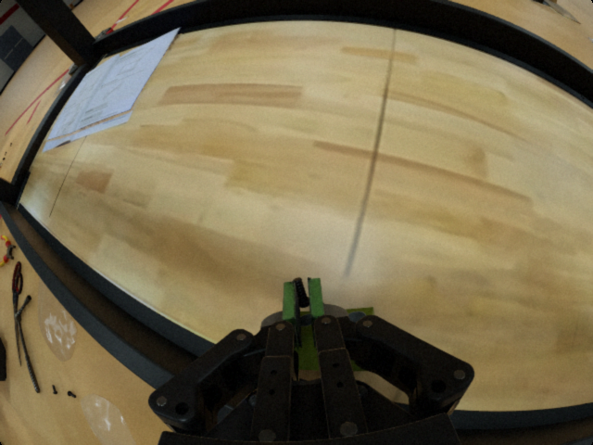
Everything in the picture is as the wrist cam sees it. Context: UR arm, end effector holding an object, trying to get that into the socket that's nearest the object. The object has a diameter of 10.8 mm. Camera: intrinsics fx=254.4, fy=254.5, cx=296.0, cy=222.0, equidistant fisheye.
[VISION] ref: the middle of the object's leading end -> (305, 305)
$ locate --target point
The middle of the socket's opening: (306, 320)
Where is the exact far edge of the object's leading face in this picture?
(304, 302)

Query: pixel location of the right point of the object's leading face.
(312, 303)

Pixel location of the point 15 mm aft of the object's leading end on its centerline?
(298, 285)

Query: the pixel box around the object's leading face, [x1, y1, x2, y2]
[298, 302, 312, 309]

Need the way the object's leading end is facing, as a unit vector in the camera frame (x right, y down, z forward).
[0.28, 0.95, 0.14]

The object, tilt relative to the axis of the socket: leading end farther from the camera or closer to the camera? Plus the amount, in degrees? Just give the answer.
Closer, 5 degrees

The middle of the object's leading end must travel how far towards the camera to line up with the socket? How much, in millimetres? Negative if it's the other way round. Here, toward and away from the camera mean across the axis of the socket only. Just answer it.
+0.5

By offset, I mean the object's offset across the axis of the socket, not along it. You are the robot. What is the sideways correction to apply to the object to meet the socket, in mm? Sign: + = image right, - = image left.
-2.1 mm

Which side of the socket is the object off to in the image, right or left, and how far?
Right, 2.1 mm
